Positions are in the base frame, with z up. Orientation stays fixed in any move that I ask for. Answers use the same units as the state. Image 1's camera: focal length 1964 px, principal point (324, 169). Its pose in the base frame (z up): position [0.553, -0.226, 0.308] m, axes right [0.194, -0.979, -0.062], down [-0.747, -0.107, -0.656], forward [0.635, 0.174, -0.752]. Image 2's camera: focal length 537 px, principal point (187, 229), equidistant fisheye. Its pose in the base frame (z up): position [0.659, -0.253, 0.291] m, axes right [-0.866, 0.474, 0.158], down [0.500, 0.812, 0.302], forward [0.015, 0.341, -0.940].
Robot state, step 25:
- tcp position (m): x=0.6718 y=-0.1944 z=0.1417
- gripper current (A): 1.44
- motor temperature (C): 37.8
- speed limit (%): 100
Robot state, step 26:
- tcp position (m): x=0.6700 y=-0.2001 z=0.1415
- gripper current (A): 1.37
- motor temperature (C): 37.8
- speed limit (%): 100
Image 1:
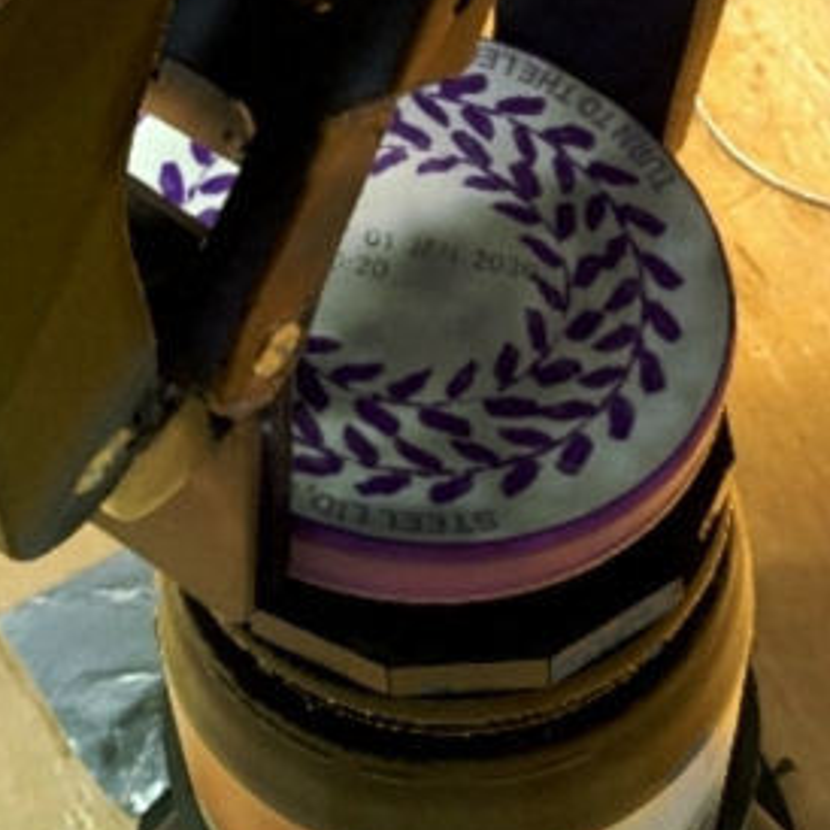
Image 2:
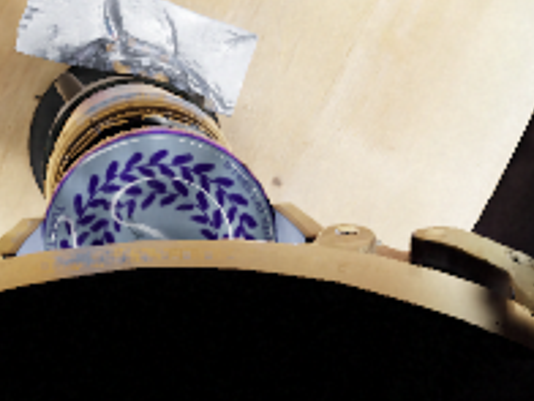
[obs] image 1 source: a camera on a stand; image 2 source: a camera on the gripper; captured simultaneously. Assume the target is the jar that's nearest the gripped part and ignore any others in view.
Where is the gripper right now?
x=0.6700 y=-0.2001 z=0.1415
